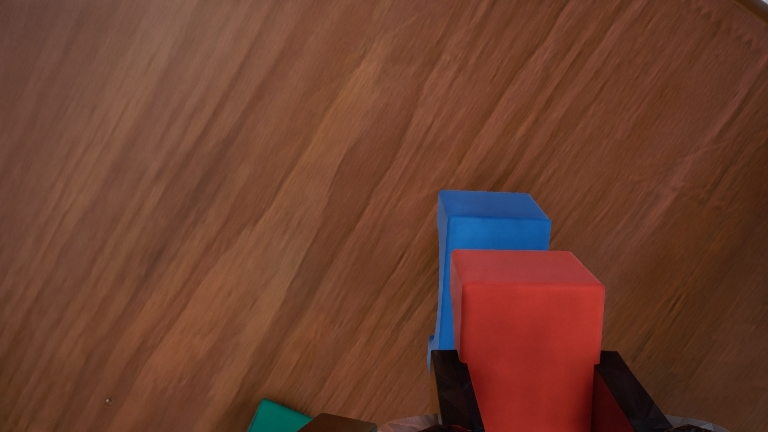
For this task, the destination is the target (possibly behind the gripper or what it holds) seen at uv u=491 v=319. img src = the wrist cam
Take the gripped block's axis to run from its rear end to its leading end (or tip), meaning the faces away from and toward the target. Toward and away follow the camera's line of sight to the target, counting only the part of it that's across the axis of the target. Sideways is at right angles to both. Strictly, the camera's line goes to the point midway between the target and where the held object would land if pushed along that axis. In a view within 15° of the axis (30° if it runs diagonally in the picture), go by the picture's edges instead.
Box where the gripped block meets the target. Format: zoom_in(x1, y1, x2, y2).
zoom_in(320, 72, 680, 432)
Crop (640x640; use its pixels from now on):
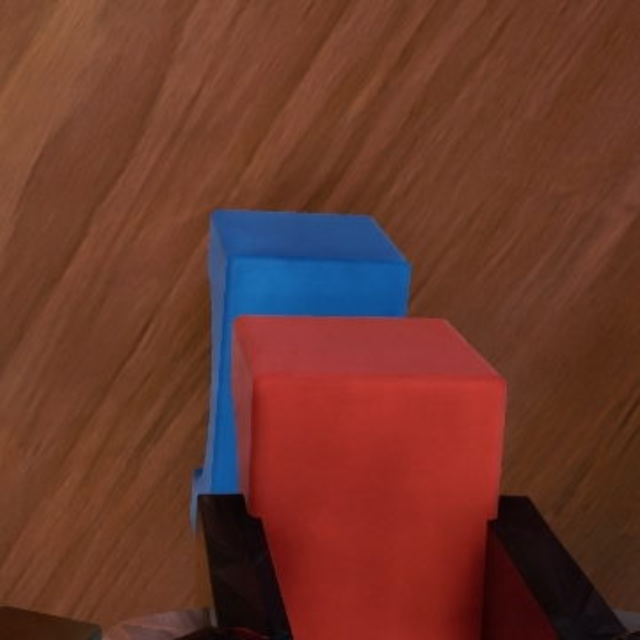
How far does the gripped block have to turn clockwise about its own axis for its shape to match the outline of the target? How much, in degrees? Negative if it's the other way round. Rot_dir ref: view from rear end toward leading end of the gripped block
+1.6
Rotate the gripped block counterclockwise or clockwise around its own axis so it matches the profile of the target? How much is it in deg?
clockwise, 1.6 degrees
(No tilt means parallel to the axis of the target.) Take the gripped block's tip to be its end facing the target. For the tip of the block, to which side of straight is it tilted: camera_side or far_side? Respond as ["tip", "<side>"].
["tip", "far_side"]
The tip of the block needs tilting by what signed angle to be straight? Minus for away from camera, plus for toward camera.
+5.7°
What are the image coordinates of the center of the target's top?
(305, 440)
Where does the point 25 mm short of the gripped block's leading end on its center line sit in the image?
(361, 602)
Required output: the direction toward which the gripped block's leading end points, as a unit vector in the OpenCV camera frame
[0.01, -0.20, 0.98]
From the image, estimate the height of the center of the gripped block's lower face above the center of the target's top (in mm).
26.4 mm
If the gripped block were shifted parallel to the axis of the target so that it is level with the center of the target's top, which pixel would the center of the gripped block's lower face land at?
(300, 442)
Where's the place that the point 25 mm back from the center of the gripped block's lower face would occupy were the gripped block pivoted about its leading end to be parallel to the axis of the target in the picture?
(366, 620)
